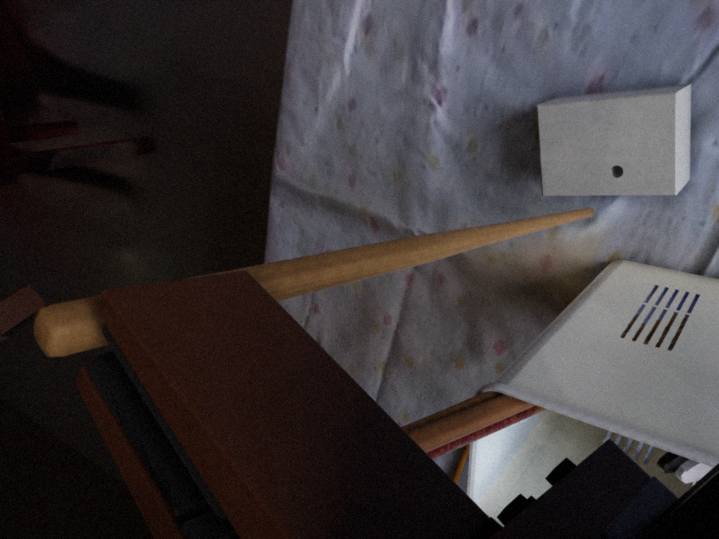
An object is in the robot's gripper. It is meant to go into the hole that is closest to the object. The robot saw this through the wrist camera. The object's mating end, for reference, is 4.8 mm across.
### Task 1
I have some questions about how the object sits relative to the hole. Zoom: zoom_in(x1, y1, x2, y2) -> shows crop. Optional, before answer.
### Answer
zoom_in(550, 150, 650, 250)
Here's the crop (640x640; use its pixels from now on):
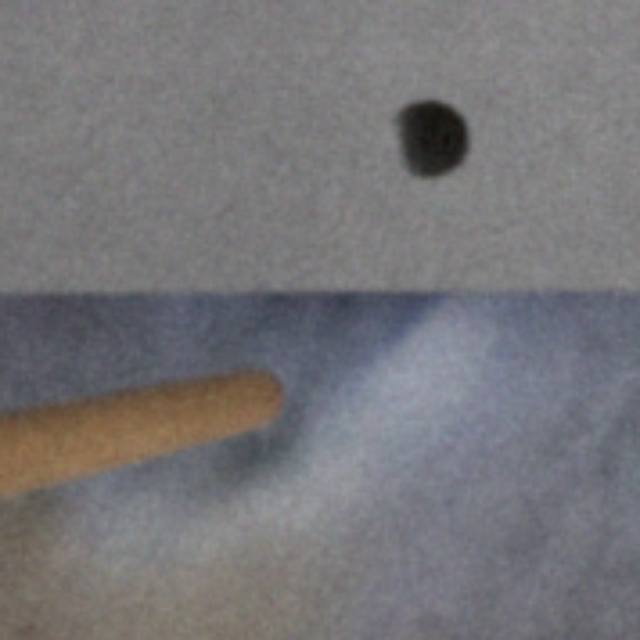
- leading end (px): [259, 397]
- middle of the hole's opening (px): [428, 139]
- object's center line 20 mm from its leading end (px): [160, 419]
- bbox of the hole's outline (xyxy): [387, 100, 469, 178]
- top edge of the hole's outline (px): [434, 100]
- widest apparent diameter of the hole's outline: 83 px
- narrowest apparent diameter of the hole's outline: 77 px
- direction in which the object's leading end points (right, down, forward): [0.62, -0.15, 0.77]
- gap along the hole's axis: 34 mm
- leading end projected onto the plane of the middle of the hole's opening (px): [392, 284]
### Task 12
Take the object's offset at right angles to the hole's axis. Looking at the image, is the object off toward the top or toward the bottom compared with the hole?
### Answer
It's off toward the bottom of the image.
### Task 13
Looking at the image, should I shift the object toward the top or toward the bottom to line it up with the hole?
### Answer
Shift it toward the top of the image.
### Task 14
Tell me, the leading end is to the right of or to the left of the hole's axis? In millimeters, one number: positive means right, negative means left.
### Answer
-1
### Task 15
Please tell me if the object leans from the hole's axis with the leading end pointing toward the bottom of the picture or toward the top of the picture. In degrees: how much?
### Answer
10° down
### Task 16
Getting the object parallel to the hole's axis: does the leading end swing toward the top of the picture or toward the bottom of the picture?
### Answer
up
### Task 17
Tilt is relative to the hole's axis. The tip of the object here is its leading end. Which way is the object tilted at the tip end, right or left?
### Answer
Right
